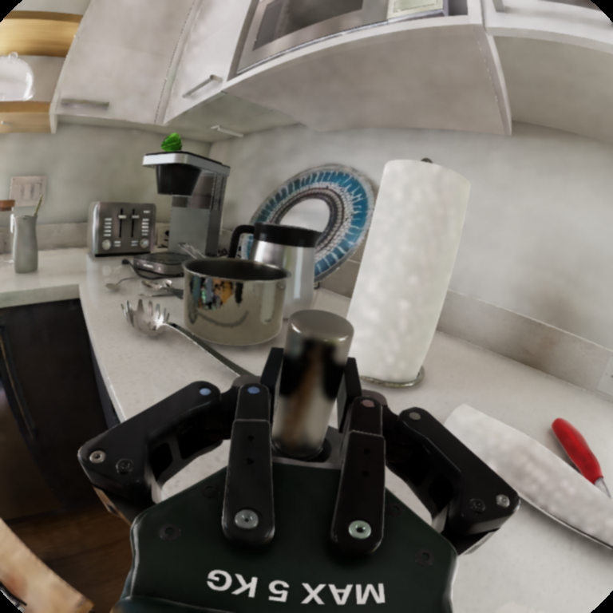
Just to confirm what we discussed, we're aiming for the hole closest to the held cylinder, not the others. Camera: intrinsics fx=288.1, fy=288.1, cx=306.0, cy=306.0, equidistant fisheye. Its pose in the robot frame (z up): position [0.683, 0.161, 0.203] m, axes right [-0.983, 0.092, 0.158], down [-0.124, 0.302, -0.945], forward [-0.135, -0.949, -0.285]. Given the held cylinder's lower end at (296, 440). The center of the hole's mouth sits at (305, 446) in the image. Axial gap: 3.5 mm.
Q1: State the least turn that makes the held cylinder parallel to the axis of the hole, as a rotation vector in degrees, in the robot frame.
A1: [5, 0, 0]

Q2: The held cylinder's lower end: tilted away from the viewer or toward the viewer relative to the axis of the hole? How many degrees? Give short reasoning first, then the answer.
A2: If it were straight, the held cylinder would be seen about 47° from end-on
It's seen about 42° from end-on
Its top leans 47 - 42 = 5° toward the viewer, so its lower end points away from the viewer
So: away, 5 degrees

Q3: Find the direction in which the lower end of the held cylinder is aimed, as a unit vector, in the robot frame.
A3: [0.00, -0.08, -1.00]

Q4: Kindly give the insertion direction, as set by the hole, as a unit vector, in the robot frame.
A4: [0.00, 0.00, -1.00]
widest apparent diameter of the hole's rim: 54 px
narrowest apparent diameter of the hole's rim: 36 px
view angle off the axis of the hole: 46 degrees
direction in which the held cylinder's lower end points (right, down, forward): [-0.16, 0.92, 0.36]
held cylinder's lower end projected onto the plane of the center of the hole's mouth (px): (295, 444)
